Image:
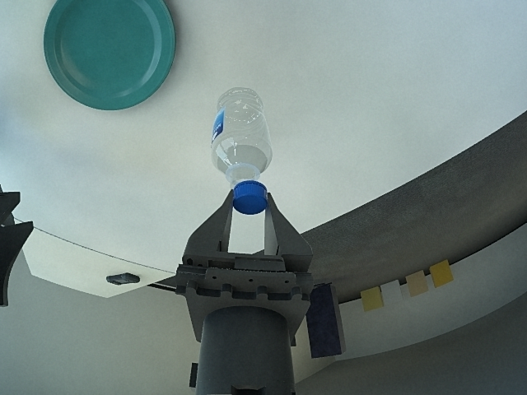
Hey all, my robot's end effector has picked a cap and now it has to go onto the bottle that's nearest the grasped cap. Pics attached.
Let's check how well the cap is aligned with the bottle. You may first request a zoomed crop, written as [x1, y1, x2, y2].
[200, 150, 300, 250]
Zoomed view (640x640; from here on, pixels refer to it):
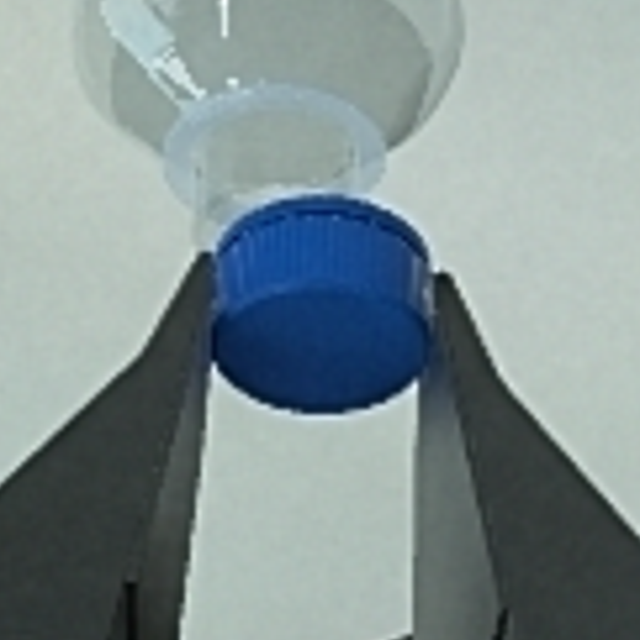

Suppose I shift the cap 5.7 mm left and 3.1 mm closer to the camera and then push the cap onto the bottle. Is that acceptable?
No. Tilt the cap's rear end 4° right and 5° farther from the camera, pivoting on its leading end. Then make that move, and push it straight on.

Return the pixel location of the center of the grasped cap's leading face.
[321, 268]

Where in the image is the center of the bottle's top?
[278, 232]

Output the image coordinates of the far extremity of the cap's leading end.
[324, 334]

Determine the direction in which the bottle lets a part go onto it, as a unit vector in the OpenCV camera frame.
[-0.09, -0.82, 0.56]

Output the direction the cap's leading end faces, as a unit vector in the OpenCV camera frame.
[-0.03, -0.78, 0.63]

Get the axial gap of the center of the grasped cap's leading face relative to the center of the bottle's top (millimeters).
4.3 mm

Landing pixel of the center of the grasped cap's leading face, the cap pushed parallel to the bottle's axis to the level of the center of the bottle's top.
[320, 243]

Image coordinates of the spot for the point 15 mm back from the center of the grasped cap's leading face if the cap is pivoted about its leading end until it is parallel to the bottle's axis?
[328, 359]

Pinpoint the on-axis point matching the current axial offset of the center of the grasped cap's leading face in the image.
[279, 257]

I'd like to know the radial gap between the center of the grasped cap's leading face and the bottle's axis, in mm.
6.5 mm
